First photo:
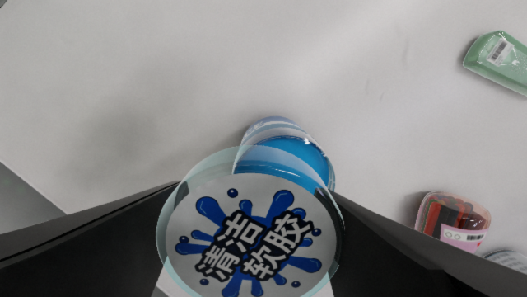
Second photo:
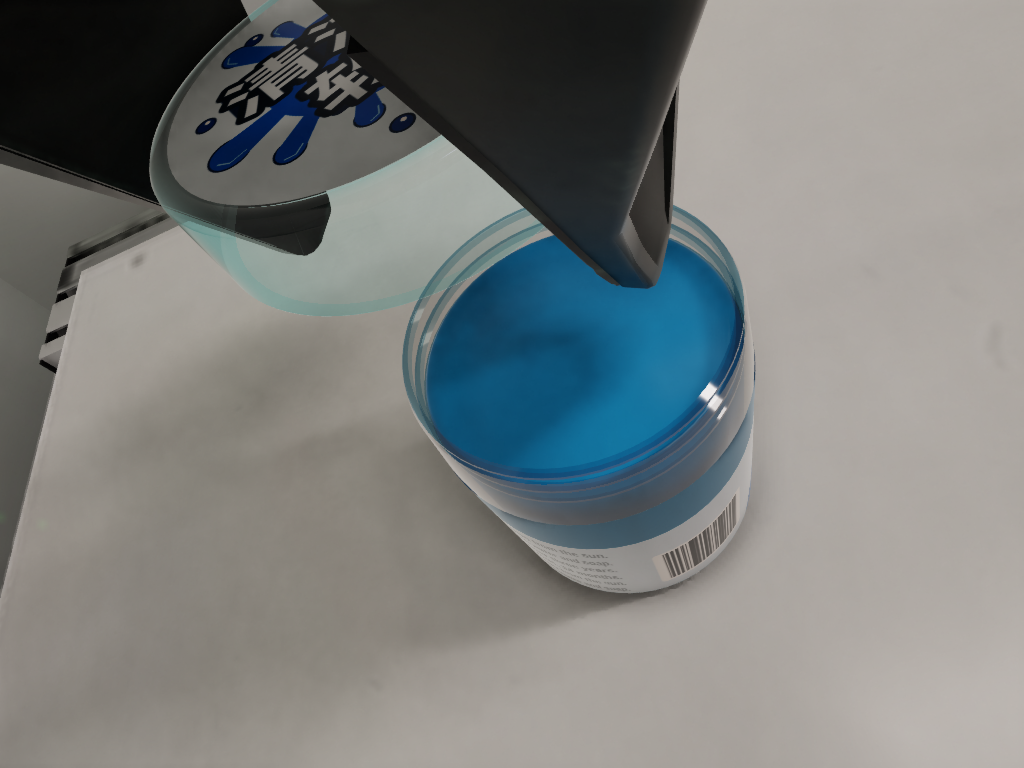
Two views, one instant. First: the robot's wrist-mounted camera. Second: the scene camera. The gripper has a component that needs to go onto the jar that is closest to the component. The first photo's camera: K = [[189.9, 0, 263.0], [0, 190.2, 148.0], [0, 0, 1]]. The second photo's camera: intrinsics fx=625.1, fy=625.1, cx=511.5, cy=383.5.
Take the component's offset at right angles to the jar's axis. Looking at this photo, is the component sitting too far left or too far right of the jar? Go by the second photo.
It's sitting too far left.

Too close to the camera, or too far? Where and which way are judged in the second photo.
Too far.

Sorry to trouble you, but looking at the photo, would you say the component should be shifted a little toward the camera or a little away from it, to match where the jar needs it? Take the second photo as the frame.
toward

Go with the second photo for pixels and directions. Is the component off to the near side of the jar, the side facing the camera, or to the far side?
far
